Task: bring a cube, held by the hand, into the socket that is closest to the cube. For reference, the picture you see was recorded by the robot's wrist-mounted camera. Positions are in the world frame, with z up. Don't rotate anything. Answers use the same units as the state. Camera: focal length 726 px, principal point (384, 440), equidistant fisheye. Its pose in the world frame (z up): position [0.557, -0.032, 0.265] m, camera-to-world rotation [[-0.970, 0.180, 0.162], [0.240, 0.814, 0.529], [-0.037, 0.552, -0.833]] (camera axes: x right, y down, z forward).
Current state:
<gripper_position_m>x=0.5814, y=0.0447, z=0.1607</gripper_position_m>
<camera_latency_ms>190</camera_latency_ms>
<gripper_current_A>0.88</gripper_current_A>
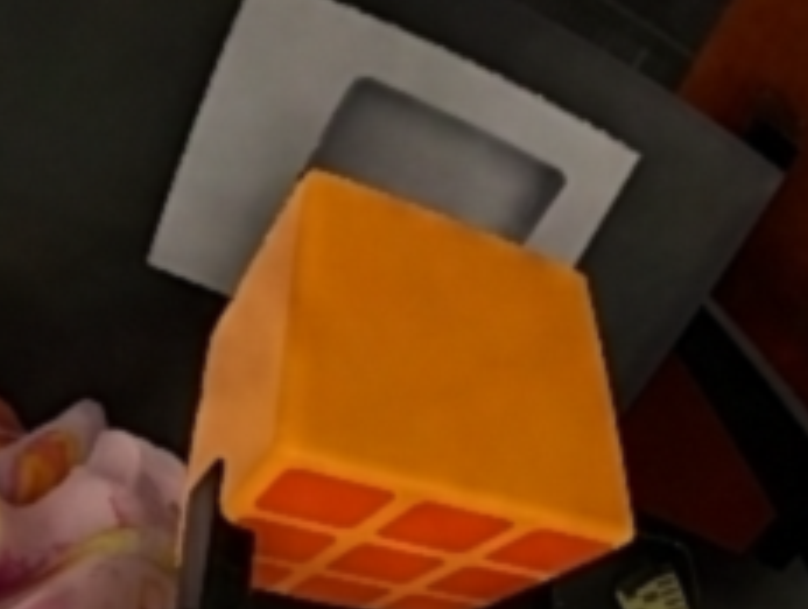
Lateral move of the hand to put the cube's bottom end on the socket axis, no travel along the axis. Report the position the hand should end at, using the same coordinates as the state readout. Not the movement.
x=0.5762, y=0.0405, z=0.1607
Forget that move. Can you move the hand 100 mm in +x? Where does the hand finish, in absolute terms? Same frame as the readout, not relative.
x=0.6814, y=0.0447, z=0.1607
